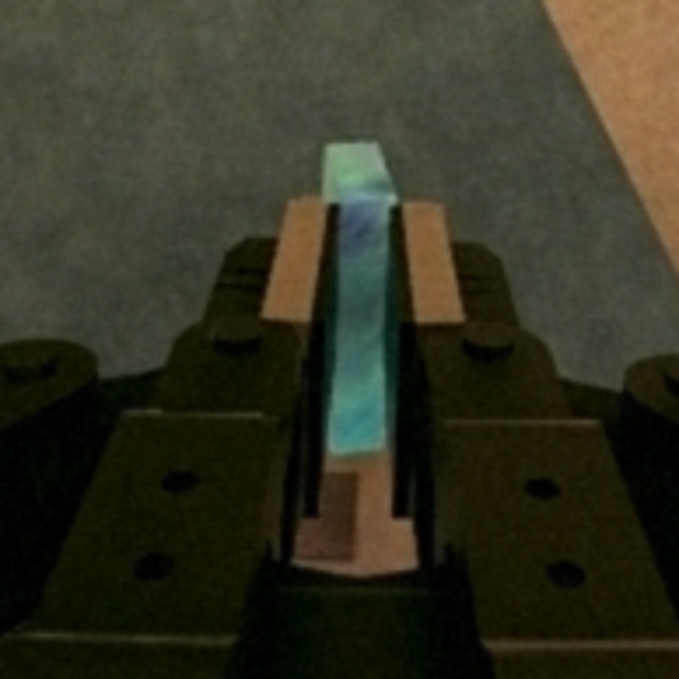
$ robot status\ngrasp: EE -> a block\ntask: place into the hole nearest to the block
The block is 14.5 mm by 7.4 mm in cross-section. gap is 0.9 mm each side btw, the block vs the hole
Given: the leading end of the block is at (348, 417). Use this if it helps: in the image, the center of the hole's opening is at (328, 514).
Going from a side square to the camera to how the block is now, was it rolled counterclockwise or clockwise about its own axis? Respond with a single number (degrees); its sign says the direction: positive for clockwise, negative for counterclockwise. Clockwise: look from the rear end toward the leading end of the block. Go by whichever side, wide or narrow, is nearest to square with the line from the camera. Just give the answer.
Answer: -12
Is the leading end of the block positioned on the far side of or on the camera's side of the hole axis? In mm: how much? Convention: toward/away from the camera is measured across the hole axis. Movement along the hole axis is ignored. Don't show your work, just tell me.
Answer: Far side, 4.9 mm
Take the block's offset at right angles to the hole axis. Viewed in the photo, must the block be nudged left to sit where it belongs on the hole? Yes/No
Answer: Yes
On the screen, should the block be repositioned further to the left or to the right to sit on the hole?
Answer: It should be repositioned further to the left.
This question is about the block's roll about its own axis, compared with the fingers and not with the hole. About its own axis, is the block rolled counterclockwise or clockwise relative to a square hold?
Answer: Counterclockwise
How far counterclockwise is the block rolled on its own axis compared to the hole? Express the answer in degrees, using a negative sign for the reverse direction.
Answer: 10
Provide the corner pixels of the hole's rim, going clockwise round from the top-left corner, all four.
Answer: (299, 470), (359, 472), (359, 561), (294, 560)
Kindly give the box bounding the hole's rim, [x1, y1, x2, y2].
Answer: [294, 470, 359, 561]
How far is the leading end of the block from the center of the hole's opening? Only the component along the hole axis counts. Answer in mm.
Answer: 14.1 mm
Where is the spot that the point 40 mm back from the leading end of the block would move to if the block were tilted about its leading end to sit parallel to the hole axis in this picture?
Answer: (366, 184)
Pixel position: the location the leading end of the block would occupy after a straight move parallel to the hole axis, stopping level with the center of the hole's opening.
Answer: (343, 489)
